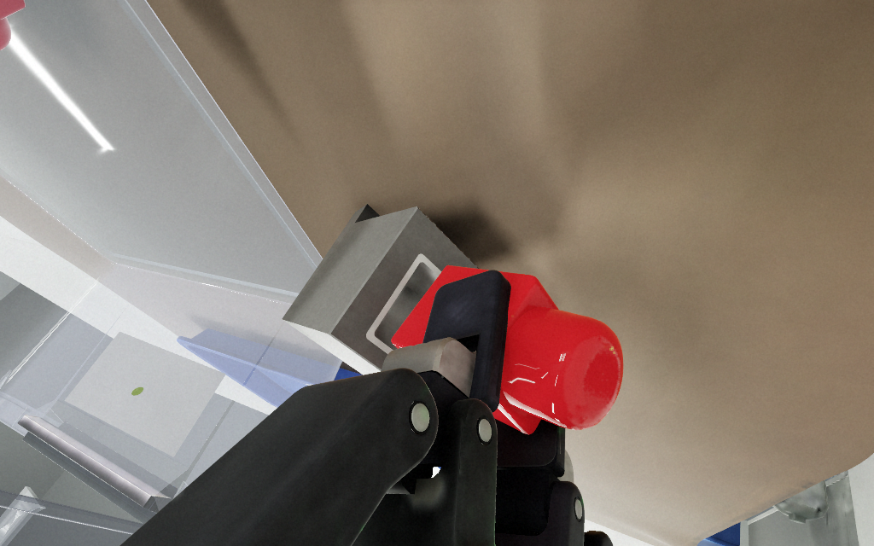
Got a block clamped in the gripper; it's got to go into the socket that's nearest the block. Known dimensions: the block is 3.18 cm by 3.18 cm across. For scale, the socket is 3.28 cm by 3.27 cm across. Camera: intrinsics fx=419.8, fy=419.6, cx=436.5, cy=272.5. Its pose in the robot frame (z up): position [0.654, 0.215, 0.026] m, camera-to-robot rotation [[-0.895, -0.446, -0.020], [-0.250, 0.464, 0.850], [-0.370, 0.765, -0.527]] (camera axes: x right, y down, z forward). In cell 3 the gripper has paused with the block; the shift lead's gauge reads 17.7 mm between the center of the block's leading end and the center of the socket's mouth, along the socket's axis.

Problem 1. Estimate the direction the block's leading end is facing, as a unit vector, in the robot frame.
[0.56, 0.79, -0.27]
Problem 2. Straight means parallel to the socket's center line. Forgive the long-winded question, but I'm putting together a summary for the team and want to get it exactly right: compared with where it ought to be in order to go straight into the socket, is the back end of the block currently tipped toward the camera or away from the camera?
Away
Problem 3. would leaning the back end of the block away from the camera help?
no
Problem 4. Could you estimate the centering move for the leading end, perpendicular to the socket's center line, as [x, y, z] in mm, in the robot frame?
[-2.5, 0.6, -3.2]
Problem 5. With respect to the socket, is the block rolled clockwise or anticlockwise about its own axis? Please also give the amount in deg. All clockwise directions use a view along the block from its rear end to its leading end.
4 deg clockwise
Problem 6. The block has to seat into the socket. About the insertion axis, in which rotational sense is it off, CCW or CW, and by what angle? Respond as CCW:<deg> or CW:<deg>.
CW:4
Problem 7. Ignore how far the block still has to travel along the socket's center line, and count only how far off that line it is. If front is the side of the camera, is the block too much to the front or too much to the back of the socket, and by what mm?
Too much to the front, 4 mm.
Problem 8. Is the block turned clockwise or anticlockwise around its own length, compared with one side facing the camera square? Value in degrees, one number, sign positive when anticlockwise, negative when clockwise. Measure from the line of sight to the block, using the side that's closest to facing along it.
-23
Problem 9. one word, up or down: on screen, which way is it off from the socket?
down
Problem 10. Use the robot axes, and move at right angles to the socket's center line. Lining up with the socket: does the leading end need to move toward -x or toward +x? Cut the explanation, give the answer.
-x
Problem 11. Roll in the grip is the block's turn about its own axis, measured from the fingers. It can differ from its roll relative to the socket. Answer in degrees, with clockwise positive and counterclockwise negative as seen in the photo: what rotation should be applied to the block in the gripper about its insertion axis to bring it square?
-2°
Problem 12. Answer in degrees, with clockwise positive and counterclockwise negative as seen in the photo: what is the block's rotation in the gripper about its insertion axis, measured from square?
+2°
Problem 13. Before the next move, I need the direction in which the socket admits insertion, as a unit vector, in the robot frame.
[0.48, 0.85, -0.22]
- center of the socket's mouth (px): (428, 321)
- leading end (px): (447, 330)
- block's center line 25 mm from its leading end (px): (500, 347)
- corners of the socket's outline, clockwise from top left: (421, 260), (475, 310), (435, 381), (372, 334)
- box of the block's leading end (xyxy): [388, 263, 495, 394]
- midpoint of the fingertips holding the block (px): (503, 319)
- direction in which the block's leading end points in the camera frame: [-0.60, -0.09, 0.80]
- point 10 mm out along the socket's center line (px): (443, 324)
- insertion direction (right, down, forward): [-0.56, 0.01, 0.83]
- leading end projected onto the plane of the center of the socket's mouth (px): (419, 325)
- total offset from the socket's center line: 4 mm
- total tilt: 6 deg
